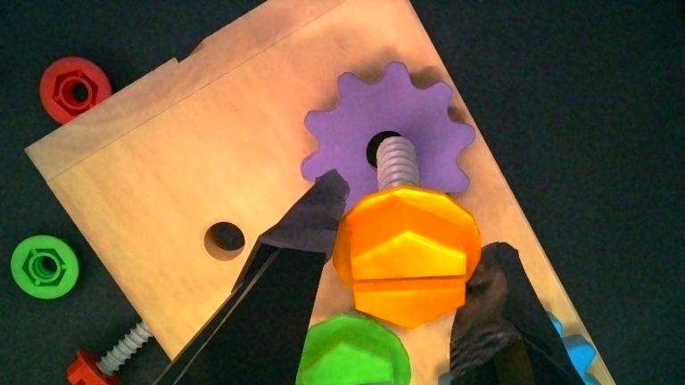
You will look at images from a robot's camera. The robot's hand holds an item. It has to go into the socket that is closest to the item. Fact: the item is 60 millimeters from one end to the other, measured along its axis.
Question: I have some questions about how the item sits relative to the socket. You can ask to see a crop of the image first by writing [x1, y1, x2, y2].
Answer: [330, 90, 490, 250]
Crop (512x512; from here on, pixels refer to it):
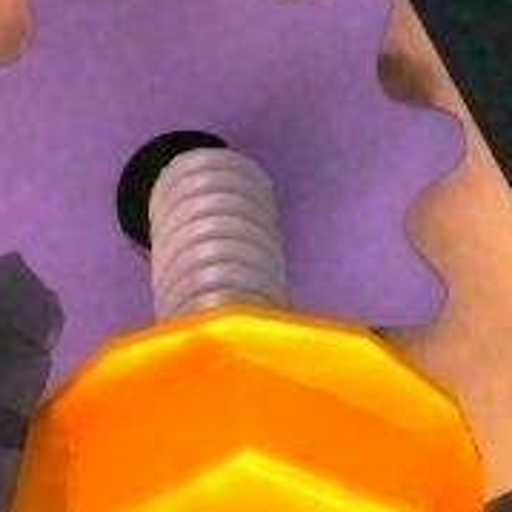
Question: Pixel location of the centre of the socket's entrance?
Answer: [187, 200]
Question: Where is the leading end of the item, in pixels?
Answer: [212, 197]
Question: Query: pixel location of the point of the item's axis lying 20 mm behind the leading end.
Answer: [223, 312]
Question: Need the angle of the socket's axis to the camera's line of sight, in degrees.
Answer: 10 degrees
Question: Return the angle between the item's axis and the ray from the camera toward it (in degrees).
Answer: 29 degrees
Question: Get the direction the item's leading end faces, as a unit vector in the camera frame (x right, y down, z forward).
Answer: [0.03, -0.54, 0.84]
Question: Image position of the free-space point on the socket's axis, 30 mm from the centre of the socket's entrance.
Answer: [228, 250]
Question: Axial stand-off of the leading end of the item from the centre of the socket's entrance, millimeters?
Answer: Hard to tell from nearly end-on: roughly 0 to 15 mm. A look from the side would help.
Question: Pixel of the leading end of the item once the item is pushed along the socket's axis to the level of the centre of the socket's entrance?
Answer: [206, 191]
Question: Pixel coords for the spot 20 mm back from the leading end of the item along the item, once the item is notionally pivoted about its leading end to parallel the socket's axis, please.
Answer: [241, 228]
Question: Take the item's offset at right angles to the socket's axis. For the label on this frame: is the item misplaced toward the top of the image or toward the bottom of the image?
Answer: Top
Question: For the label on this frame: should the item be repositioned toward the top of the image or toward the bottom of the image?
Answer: Bottom
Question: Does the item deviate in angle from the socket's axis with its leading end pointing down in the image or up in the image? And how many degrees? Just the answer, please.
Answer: Up, 21 degrees
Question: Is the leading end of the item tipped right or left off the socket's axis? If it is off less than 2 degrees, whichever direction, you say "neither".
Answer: Right
